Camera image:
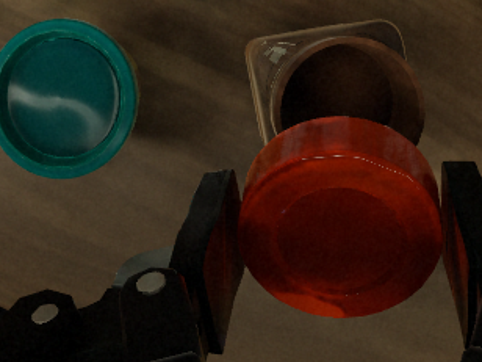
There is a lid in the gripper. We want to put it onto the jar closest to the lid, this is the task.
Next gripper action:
Swing the lid's rear end 10° to the right and 18° toward the top of the picture, pivoting on its leading end. Move the lid 4.6 mm to the right and 18.9 mm toward the top of the picture. Then guide it straight on.
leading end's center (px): [341, 203]
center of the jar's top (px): [351, 113]
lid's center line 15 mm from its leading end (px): [339, 243]
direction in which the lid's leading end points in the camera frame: [0.01, -0.54, 0.84]
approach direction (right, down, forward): [-0.17, -0.25, 0.95]
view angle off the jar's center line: 12°
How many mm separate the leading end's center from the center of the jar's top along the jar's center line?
Can't tell exactly when looking along the axis: probably 7 to 24 mm. A look from the side would help.
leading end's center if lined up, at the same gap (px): [361, 120]
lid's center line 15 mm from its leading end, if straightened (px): [352, 222]
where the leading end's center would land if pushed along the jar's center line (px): [332, 190]
